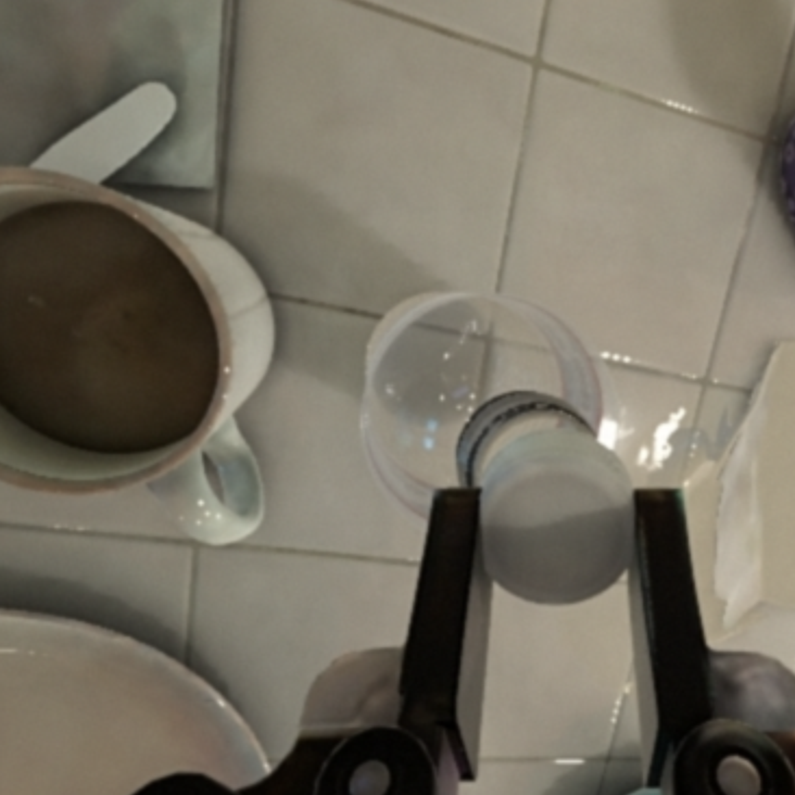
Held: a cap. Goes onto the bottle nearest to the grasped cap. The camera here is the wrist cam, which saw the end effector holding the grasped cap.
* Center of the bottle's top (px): x=542, y=479
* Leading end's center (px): x=555, y=502
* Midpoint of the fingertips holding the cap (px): x=556, y=527
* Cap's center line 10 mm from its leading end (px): x=555, y=528
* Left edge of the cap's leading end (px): x=477, y=500
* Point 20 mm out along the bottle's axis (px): x=575, y=515
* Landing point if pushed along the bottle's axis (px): x=544, y=489

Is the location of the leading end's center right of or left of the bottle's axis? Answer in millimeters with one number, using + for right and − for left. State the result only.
0

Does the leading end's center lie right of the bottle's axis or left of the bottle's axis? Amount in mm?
0 mm

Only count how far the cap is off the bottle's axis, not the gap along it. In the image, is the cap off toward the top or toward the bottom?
Bottom

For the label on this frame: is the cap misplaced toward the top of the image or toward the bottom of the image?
Bottom

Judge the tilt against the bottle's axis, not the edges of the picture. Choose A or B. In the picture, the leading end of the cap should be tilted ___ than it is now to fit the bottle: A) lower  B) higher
A

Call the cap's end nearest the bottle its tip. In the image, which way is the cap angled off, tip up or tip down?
Tip up

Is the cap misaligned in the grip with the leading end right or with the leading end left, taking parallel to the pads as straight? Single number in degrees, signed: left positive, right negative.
1
